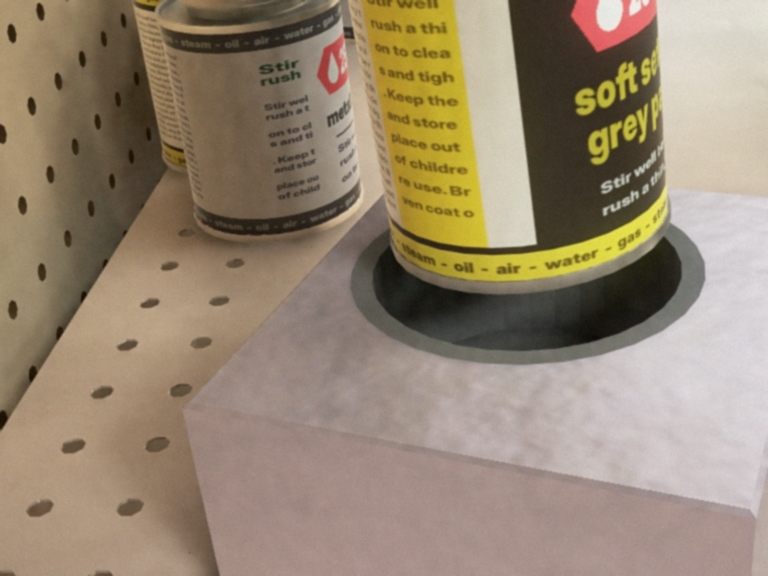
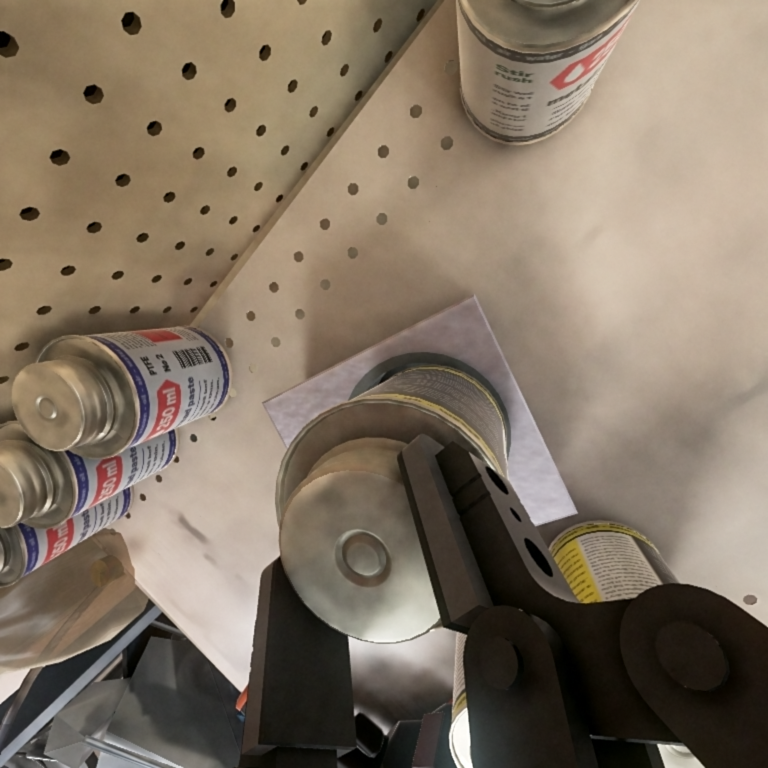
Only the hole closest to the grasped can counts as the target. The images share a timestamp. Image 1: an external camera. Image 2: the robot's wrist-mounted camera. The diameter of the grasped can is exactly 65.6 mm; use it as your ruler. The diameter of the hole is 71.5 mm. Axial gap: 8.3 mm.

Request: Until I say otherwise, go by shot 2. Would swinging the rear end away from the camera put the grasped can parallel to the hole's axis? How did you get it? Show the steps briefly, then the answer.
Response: If it were straight, the grasped can would be seen about 20° from end-on
It's seen about 19° from end-on
Its rear end leans 20 - 19 = 1° towards the camera, so its leading end points away from the camera
=> Yes
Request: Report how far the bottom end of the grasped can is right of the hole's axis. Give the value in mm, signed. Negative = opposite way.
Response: 4.1
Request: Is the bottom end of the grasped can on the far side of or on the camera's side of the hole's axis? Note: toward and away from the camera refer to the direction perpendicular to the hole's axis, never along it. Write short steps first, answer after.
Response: Shot 2: leading end at [432, 435], hole at [422, 435]
Shot 1: leading end at [528, 223], hole at [524, 266]
Let g be the gap along the axis, d the offset away from shot 2's camera, and s the offset to the right in shot 2
s ≈ 4.1 mm
In shot 2 it looks -1.8 mm out along the axis: 0.36 g + 0.93 d - 0.03 s = -1.8
In shot 1 it looks 10.3 mm out along the axis: 0.87 g - 0.43 d + 0.22 s = 10.3
Solving: g = 8.3 mm, d = -5.0 mm
=> Camera's side
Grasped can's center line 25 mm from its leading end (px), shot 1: [516, 124]
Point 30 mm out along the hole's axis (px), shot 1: [519, 148]
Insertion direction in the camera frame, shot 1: [0.10, 0.86, 0.49]
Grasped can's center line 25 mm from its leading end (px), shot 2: [422, 452]
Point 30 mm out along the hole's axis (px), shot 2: [413, 460]
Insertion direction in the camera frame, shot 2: [0.23, -0.21, 0.95]
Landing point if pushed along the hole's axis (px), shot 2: [434, 429]
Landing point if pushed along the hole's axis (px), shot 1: [529, 253]
